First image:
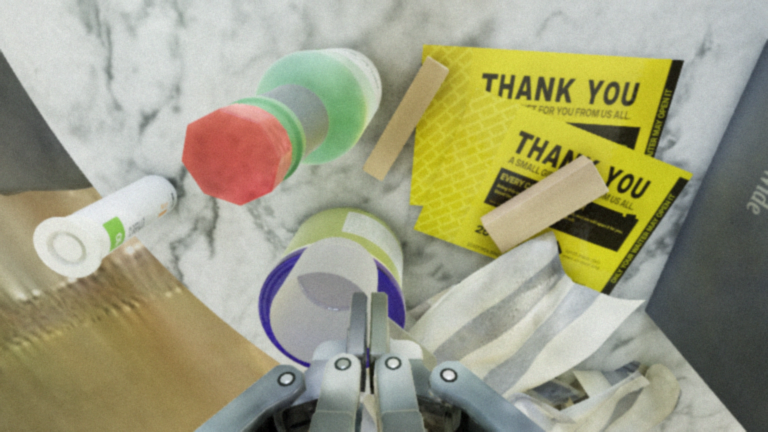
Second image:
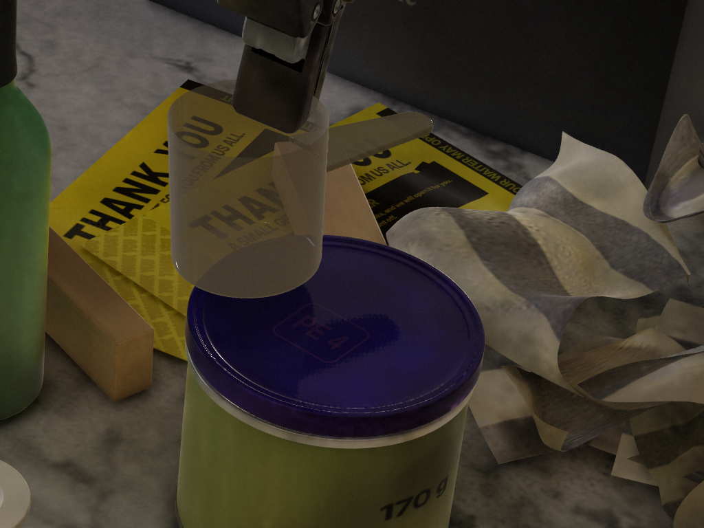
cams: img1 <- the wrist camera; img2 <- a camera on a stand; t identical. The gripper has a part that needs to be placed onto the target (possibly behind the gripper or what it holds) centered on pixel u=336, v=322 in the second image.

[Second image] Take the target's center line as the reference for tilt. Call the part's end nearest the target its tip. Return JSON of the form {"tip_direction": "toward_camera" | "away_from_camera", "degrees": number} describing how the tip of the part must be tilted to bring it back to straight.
{"tip_direction": "away_from_camera", "degrees": 3}
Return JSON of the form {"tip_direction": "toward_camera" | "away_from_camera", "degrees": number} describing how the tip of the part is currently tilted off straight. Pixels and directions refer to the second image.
{"tip_direction": "toward_camera", "degrees": 3}
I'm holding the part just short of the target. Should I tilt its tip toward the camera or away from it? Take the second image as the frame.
Away from the camera.
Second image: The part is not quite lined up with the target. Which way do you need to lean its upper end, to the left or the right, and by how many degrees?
To the right, 5°
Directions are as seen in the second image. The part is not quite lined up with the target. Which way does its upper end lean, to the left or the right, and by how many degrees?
To the left, 5°
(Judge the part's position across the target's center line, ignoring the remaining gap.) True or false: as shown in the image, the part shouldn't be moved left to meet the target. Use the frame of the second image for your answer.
True
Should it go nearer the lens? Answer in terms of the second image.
Yes
